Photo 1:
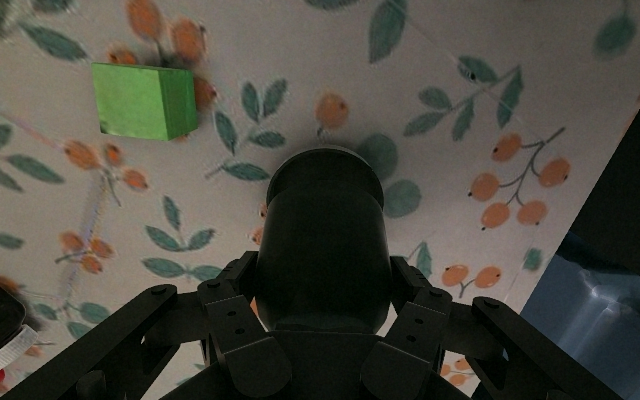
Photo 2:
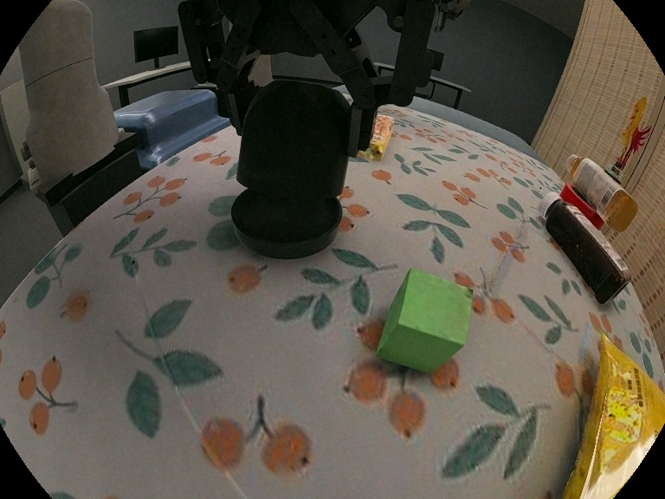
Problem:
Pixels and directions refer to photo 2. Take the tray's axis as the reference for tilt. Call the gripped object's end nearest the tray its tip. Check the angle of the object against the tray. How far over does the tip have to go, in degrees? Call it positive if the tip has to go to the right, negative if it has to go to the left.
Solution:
+6°

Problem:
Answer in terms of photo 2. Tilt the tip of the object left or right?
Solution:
Right

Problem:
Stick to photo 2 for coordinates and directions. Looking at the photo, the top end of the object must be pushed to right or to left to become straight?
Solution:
left

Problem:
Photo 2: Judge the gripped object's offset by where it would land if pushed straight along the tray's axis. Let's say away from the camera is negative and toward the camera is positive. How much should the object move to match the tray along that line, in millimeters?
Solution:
+4.1 mm

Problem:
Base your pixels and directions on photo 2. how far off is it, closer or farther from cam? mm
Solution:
farther, 4.1 mm

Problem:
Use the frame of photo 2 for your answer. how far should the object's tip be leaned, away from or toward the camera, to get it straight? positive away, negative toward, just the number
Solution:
+15°

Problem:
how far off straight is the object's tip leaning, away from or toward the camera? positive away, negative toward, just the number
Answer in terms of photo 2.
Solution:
-15°

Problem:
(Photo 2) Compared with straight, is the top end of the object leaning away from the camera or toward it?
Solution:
Away

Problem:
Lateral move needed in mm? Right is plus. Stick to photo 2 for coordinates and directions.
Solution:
-1.8 mm

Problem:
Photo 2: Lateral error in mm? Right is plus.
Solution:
1.8 mm

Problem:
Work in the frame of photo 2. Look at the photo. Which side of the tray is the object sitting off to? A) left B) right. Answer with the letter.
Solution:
B
